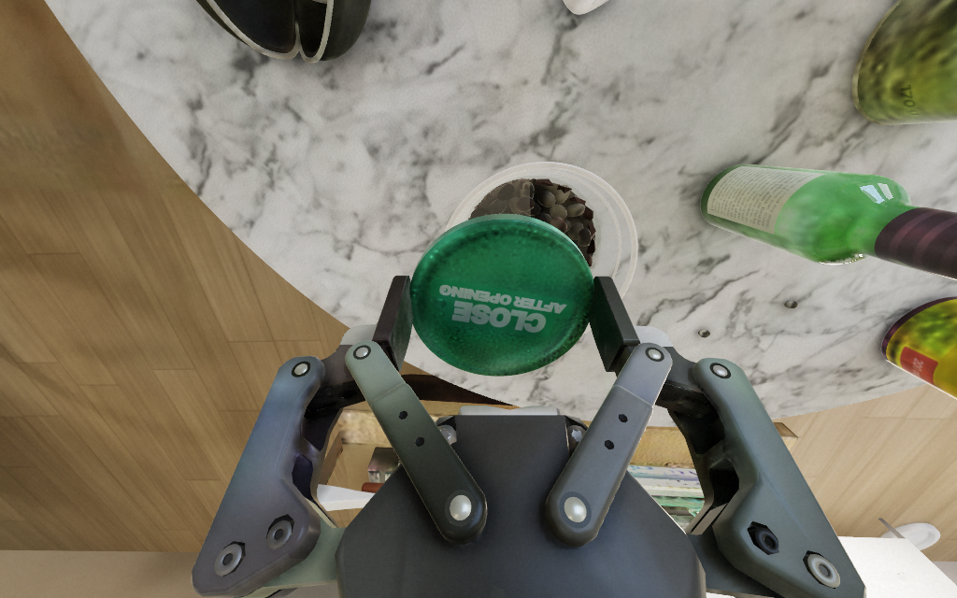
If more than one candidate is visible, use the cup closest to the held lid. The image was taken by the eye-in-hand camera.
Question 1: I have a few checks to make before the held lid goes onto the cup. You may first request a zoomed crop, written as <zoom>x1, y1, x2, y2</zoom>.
<zoom>180, 0, 710, 530</zoom>
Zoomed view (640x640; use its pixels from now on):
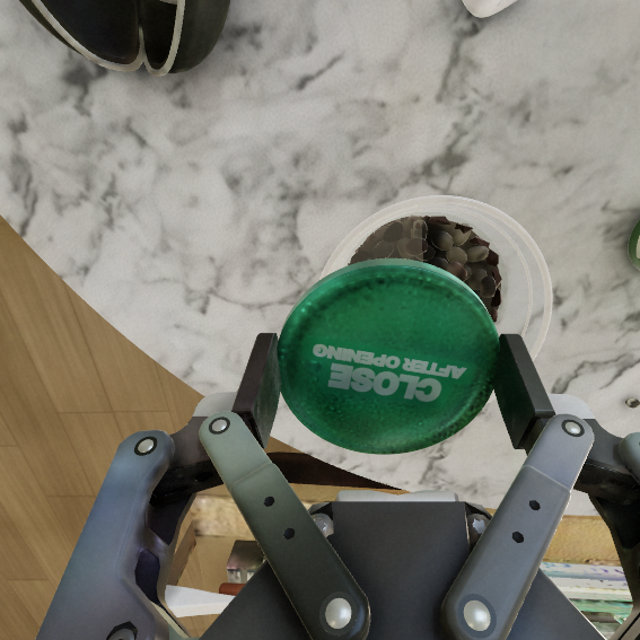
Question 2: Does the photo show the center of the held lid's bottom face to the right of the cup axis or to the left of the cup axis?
left
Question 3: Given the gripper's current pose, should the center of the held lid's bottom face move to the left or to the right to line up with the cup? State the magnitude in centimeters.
right, 2.1 cm
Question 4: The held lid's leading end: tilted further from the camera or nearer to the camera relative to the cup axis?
nearer
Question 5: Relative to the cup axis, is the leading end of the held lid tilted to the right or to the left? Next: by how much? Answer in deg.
right, 1°
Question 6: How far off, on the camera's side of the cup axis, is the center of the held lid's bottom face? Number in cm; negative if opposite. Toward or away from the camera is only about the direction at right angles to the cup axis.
-0.8
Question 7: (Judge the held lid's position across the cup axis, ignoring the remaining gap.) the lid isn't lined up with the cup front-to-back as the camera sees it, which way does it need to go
forward, toward the camera
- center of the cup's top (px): (431, 324)
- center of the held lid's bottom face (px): (386, 365)
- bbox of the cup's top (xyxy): [312, 195, 554, 420]
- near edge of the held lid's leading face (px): (357, 262)
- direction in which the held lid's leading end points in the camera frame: [0.01, -0.53, 0.85]
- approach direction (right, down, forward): [0.02, -0.45, 0.89]
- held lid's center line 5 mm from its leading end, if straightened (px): (386, 371)
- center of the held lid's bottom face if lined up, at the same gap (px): (435, 334)
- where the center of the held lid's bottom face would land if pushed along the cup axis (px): (385, 353)
